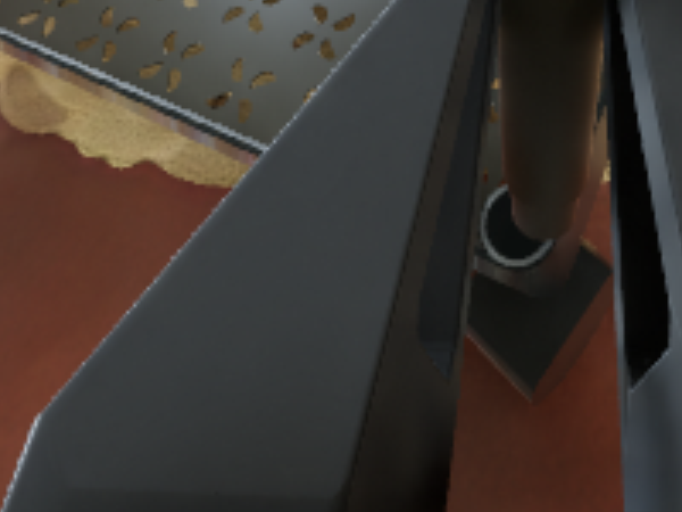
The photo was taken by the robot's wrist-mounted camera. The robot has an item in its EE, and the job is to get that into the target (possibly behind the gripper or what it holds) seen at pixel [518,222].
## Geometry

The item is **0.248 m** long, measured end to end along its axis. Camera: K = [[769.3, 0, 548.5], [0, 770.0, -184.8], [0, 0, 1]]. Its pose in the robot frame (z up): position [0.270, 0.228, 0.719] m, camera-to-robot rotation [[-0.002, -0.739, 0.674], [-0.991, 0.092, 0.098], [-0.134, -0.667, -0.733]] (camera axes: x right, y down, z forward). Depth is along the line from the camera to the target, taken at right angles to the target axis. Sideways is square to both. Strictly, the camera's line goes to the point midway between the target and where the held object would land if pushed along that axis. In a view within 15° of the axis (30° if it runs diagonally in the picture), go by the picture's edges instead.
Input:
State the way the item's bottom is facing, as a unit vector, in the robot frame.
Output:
[-0.15, 0.15, -0.98]
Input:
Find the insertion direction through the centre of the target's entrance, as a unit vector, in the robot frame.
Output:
[0.00, 0.00, -1.00]
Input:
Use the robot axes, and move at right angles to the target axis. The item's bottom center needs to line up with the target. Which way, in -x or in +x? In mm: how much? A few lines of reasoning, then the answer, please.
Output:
Move right ≈ -6.1 mm, along [0.50, -0.86, 0.00]
Move away from the camera ≈ 4.7 mm, along [0.86, 0.50, 0.00]
x: -6.1 × 0.5 + 4.7 × 0.86 = 1.0 mm
Final answer: 1.0 mm +x
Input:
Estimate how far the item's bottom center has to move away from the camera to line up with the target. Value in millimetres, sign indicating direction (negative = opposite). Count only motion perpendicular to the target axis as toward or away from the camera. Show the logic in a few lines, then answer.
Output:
Bottom at [544, 207], target at [518, 222]
Gap along the axis ≈ 13.8 mm
Pushed straight in, it lands at [553, 226]
Its miss has a component of 22.6 px towards the camera
Scale that way ≈ 4.78 px/mm
Offset = 22.6 / 4.78 = 4.7 mm
Final answer: +4.7
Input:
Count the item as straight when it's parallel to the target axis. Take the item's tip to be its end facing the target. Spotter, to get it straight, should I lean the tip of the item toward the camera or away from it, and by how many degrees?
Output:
Away from the camera, 3°
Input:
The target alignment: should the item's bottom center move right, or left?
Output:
left
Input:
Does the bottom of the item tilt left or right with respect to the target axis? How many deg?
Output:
12° left
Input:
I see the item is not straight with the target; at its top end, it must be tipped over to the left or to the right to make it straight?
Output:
It must be tipped to the left.
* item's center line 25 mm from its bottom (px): [546, 145]
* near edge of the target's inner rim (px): [534, 252]
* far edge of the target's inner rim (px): [503, 193]
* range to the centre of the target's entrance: 19.2 cm
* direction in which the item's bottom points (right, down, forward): [-0.02, 0.78, 0.63]
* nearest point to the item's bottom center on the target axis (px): [507, 203]
